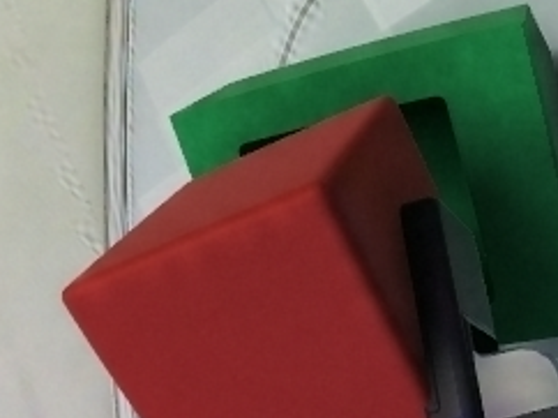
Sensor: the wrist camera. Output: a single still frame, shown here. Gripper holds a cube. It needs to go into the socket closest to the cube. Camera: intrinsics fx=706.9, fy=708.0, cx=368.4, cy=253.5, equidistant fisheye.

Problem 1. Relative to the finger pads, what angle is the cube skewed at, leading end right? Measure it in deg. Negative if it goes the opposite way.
0

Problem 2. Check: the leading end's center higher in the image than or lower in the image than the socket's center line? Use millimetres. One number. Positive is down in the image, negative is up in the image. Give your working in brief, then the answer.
Leading end at (336, 245), socket at (367, 223)
Gap along the axis ≈ 22.3 mm
Pushed straight in, it lands at (362, 205)
Its miss has a component of 17.6 px up in the image
Scale that way ≈ 3.9 px/mm
Offset = 17.6 / 3.9 = 4.5 mm
So: -4.5

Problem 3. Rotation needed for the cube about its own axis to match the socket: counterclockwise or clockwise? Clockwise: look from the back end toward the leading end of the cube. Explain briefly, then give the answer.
Across its leading end, its midline runs from (281, 138) to (387, 342)
Matched to the socket, that would run from (298, 132) to (371, 345)
So it's rolled about 9° counterclockwise
So: Clockwise

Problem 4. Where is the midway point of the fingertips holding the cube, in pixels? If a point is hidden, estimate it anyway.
(297, 252)

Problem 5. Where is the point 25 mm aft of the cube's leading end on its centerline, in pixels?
(301, 305)

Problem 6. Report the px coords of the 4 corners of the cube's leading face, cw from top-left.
(186, 181), (393, 90), (492, 311), (292, 368)

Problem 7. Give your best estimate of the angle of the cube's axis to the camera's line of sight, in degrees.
30

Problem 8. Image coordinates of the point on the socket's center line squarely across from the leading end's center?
(342, 265)
